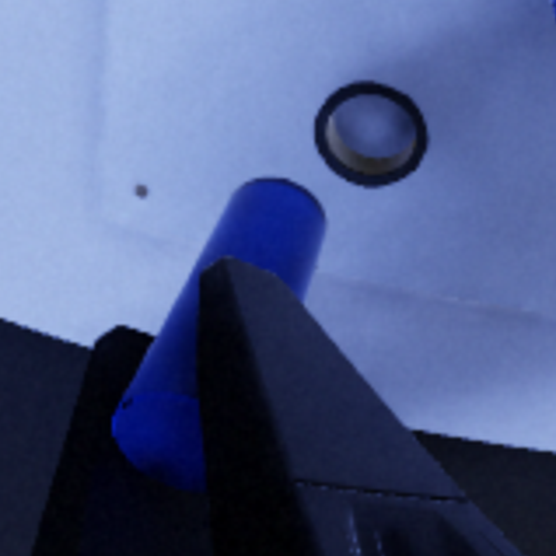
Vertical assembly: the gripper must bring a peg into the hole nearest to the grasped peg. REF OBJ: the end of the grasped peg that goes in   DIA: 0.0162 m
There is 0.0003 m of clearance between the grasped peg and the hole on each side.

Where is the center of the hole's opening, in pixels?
[370, 136]
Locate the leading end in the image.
[276, 219]
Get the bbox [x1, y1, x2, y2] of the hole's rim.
[326, 94, 415, 176]
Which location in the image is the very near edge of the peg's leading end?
[291, 178]
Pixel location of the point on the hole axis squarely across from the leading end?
[341, 229]
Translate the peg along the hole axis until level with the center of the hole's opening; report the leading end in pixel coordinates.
[317, 129]
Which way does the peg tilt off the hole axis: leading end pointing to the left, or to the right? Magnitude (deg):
1° left
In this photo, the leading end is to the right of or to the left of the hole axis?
left
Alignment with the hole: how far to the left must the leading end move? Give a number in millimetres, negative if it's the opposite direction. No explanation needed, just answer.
-9.9
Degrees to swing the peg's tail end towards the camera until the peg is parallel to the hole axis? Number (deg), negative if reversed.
1
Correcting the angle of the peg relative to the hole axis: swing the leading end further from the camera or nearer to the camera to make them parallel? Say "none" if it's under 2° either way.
none
